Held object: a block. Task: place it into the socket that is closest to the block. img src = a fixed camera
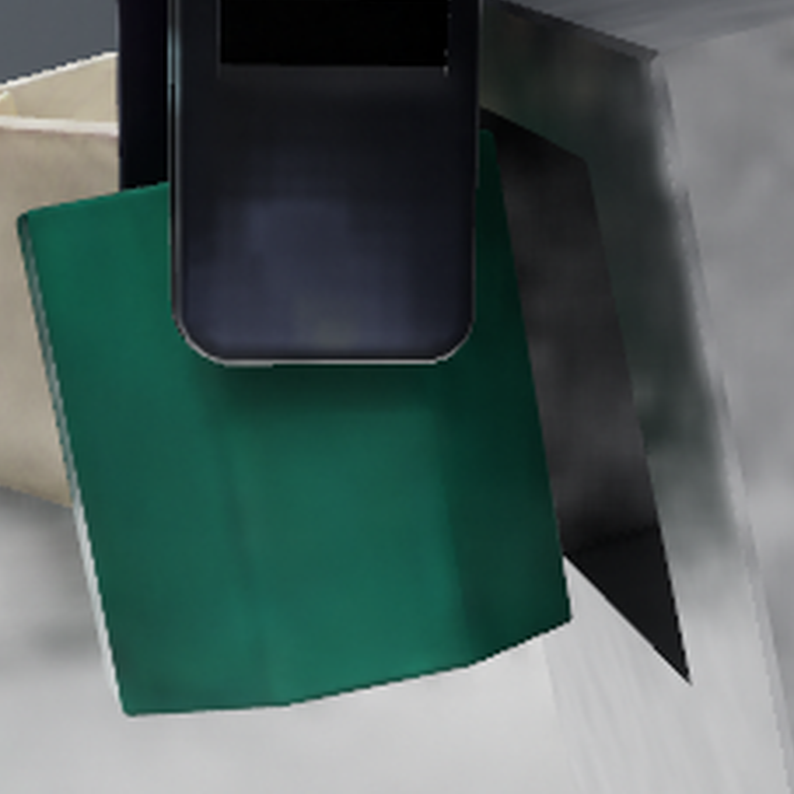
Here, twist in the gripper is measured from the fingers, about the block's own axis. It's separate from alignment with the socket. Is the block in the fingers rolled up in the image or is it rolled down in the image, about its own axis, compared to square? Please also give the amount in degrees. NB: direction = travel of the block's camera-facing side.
6 degrees up
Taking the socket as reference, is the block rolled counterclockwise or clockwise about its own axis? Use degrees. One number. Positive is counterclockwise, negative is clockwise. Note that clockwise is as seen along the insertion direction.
11
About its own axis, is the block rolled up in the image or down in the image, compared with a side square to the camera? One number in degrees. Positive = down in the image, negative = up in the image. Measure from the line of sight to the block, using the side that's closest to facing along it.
4
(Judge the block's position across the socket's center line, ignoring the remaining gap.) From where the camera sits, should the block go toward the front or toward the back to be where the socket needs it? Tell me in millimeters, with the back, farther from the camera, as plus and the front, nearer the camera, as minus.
-9.0 mm
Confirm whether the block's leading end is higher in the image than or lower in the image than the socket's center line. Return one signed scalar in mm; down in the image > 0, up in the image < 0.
-1.3
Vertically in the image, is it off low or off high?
High
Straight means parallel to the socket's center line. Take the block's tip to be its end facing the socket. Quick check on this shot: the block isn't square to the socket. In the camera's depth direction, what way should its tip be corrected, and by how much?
Toward the camera, 2°
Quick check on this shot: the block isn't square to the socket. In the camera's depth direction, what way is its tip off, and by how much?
Away from the camera, 2°
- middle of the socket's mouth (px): (571, 376)
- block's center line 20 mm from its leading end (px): (276, 417)
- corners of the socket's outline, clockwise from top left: (461, 96), (586, 158), (692, 688), (558, 551)
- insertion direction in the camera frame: [0.95, -0.26, 0.18]
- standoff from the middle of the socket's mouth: 2.6 mm
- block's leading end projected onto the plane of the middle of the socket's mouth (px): (544, 366)
